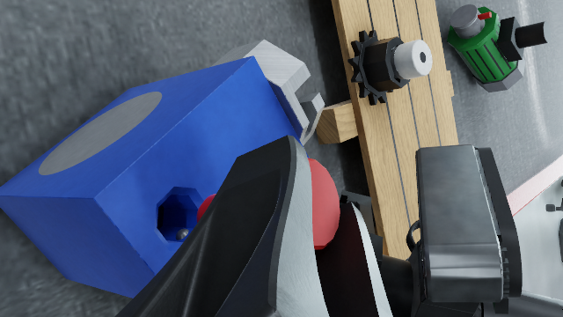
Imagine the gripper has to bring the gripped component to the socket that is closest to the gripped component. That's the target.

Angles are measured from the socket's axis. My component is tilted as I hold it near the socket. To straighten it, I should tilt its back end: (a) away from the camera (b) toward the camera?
b

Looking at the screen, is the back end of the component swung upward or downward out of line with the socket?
upward

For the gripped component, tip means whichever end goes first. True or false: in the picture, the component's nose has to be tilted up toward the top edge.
True

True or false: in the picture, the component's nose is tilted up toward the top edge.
False

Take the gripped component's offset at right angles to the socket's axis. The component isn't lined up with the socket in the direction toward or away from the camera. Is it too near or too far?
Too far

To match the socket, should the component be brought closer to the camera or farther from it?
Closer
